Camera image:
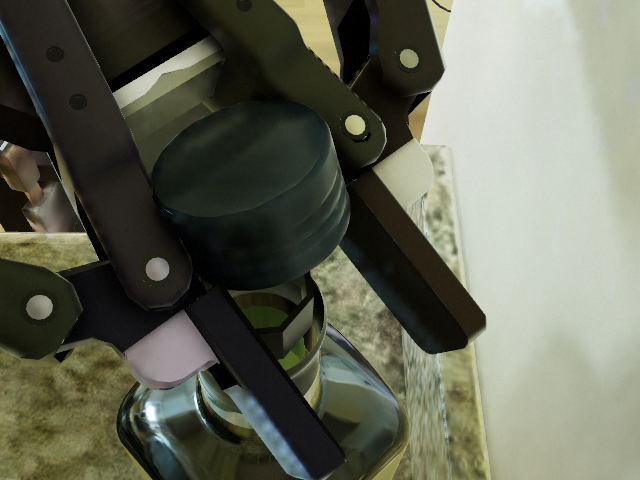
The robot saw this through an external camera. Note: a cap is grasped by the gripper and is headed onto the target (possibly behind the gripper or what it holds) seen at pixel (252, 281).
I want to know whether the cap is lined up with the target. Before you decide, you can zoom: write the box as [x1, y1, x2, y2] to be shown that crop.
[70, 90, 360, 380]
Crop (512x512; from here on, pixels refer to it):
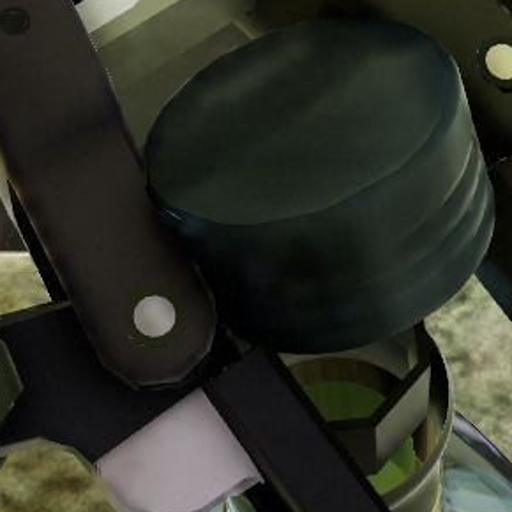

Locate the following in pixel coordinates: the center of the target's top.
[321, 337]

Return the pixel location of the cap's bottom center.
[346, 238]

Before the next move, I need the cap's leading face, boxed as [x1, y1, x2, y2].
[201, 137, 496, 356]

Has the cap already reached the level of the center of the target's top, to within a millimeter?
No

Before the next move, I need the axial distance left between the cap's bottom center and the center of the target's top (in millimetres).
23 mm

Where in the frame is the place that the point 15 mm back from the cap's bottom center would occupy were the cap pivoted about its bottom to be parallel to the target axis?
[343, 153]

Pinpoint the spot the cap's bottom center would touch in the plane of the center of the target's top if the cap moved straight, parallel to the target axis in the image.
[351, 341]

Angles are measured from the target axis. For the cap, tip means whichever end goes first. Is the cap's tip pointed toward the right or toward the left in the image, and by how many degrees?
Toward the right, 14°

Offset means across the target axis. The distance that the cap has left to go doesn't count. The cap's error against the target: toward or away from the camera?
Toward

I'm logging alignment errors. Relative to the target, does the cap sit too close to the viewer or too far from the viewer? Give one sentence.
It sits too close to the viewer.

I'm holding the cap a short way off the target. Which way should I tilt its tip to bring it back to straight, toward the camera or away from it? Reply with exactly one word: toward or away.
away

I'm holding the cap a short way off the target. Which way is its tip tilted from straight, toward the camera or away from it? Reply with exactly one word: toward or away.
toward
